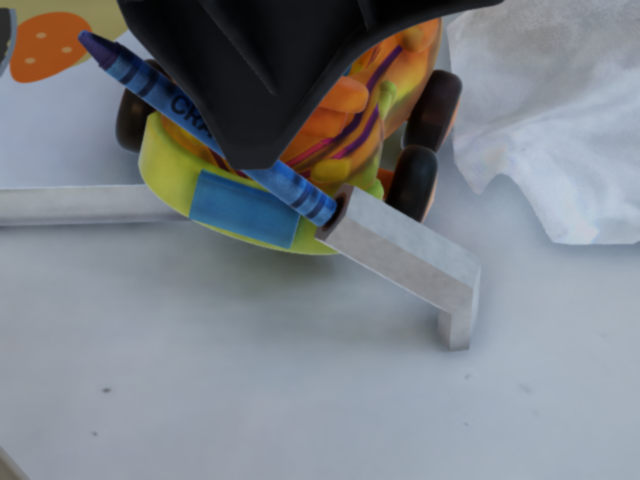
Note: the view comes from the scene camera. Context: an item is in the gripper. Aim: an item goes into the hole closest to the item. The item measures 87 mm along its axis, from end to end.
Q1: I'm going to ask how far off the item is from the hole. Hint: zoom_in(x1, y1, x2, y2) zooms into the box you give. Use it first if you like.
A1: zoom_in(200, 130, 350, 280)
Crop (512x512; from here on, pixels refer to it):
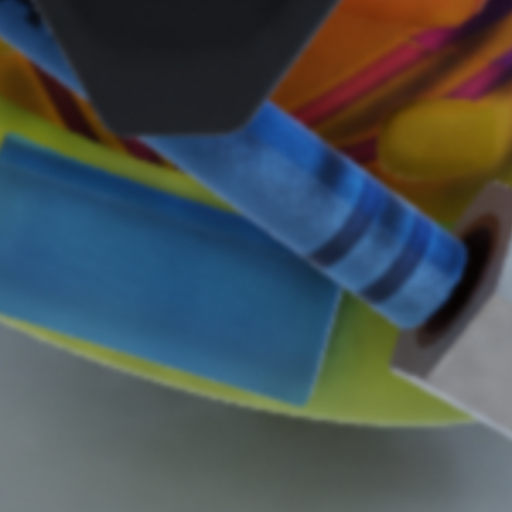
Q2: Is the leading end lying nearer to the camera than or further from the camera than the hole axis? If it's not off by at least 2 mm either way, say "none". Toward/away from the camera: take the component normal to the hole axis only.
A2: none
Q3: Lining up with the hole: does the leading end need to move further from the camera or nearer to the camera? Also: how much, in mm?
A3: Further, 0.5 mm
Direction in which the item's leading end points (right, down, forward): [0.75, 0.54, 0.38]
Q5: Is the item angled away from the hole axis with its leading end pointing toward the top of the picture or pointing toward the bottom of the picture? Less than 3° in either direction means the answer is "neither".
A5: Down
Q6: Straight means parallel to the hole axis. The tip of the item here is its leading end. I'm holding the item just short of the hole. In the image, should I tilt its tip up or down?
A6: Up
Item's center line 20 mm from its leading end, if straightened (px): (231, 172)
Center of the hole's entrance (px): (456, 279)
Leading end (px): (434, 287)
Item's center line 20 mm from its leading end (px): (250, 153)
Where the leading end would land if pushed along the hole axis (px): (449, 296)
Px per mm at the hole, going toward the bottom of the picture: 12.1
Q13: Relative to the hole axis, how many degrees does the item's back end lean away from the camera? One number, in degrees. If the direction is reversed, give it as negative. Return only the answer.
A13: -4
